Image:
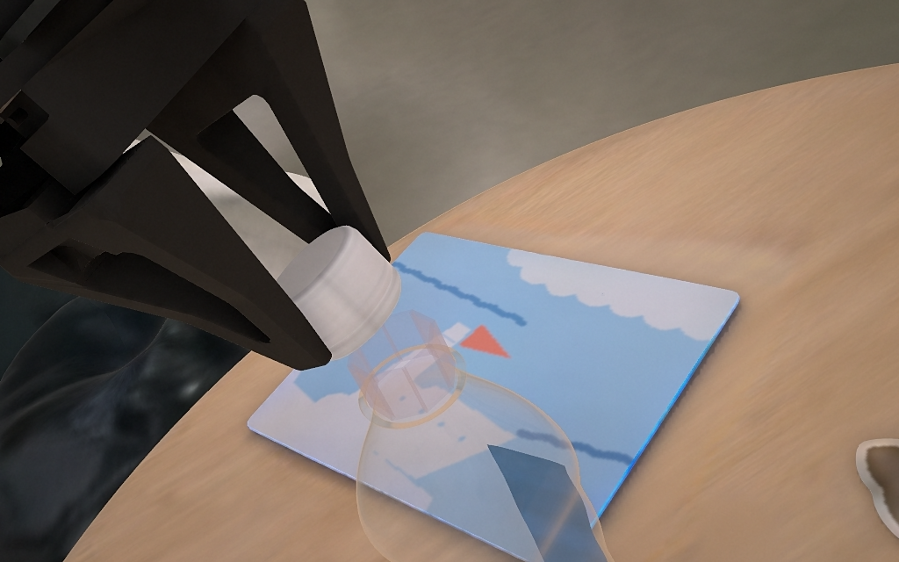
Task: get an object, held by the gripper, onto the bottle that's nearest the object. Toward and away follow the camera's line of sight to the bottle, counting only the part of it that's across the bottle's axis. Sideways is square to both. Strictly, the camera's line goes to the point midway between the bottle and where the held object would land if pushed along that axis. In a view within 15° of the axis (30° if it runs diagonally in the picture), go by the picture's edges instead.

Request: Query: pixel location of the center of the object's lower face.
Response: (361, 319)

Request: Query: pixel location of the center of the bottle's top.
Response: (391, 342)

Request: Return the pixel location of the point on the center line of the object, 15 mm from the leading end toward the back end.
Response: (323, 283)

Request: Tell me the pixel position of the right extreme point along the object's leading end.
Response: (403, 279)

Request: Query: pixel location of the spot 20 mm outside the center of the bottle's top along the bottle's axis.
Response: (362, 288)

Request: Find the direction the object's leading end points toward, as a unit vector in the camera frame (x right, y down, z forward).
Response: [0.64, 0.66, 0.39]

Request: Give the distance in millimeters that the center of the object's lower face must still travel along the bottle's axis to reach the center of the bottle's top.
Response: 9 mm

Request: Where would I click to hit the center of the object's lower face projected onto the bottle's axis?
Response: (378, 318)

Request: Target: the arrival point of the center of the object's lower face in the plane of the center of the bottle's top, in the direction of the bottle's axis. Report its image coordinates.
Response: (374, 343)

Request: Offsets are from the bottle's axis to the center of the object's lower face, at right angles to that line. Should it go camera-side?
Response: Yes.

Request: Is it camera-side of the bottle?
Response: No.

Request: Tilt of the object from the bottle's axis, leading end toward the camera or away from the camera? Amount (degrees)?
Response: 11.9° toward

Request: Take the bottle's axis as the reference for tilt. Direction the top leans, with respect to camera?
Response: Away from the camera.

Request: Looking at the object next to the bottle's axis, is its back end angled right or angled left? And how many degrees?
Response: 16.9° left

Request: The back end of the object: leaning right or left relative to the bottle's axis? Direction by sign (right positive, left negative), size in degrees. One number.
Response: -16.9

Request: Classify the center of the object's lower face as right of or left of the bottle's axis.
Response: Left
